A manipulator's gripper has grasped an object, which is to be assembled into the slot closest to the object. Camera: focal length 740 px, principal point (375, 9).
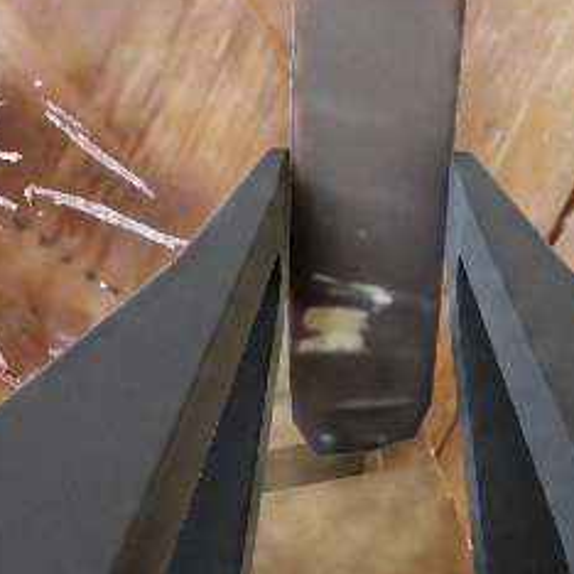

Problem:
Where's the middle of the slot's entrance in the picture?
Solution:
(295, 465)

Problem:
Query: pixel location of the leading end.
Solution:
(357, 449)

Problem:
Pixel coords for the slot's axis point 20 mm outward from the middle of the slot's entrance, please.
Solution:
(297, 360)

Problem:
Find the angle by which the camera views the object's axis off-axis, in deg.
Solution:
45°

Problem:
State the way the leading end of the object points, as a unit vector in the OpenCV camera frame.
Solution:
[-0.04, 0.97, 0.25]

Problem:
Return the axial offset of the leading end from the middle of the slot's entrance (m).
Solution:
0.003 m

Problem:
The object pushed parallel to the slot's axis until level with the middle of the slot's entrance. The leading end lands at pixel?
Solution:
(356, 463)

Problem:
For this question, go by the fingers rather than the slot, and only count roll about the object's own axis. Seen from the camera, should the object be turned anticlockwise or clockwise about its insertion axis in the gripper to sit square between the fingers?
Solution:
Clockwise

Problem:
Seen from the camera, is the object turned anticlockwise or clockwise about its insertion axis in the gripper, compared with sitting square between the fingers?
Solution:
Anticlockwise

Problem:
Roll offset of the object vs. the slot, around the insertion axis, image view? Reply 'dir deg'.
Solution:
cw 5

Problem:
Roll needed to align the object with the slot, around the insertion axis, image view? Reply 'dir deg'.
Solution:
ccw 5

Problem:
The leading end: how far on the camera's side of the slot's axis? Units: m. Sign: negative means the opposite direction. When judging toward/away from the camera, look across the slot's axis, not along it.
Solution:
0.000

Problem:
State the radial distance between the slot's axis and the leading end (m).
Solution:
0.010 m
